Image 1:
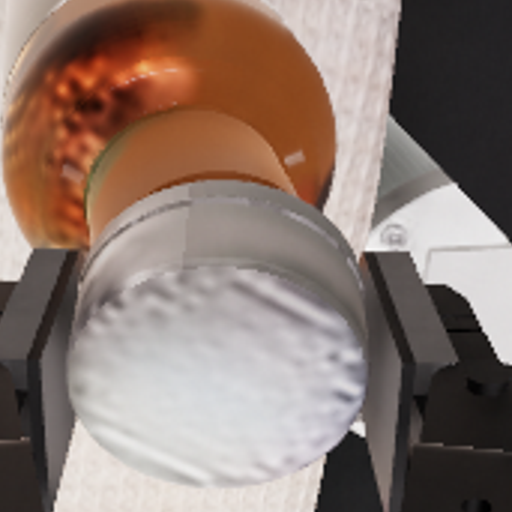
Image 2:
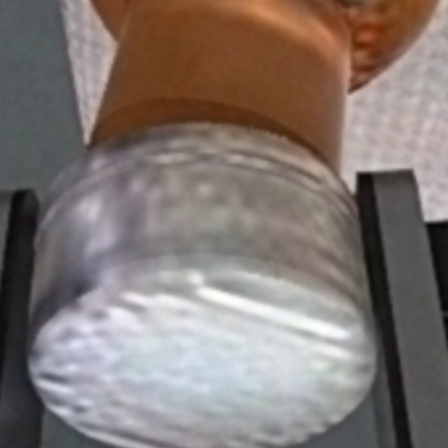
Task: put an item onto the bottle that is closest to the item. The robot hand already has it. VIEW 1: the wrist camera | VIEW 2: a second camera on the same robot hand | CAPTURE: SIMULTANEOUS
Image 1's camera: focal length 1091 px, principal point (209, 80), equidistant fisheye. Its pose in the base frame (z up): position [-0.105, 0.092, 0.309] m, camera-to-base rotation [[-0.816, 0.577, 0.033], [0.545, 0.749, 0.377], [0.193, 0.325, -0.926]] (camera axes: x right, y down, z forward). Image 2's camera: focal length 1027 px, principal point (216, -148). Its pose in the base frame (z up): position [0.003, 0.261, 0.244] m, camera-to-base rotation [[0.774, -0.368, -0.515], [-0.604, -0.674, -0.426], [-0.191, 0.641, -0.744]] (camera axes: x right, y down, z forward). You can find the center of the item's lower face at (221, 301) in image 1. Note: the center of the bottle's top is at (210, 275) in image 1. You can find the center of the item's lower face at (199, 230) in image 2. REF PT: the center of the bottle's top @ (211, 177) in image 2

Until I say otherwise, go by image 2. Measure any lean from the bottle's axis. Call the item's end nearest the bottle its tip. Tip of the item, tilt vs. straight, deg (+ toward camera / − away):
-8.1°
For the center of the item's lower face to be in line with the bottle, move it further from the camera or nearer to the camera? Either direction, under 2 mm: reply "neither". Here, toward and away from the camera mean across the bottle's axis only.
neither
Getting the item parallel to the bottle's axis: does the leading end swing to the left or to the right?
Right
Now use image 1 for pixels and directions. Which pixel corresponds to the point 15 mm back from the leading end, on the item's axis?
(221, 369)
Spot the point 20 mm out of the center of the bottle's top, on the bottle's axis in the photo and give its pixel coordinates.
(240, 347)
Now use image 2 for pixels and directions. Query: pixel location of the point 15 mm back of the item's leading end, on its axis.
(198, 343)
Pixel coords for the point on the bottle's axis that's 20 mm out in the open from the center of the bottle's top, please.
(178, 325)
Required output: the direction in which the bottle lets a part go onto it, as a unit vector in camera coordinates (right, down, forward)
[0.19, -0.64, 0.74]
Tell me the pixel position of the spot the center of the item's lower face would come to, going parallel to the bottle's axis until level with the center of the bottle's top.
(211, 177)
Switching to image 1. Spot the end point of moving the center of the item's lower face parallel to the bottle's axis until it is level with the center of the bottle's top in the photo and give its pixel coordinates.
(210, 275)
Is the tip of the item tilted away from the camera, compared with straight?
No
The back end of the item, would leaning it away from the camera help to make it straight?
No
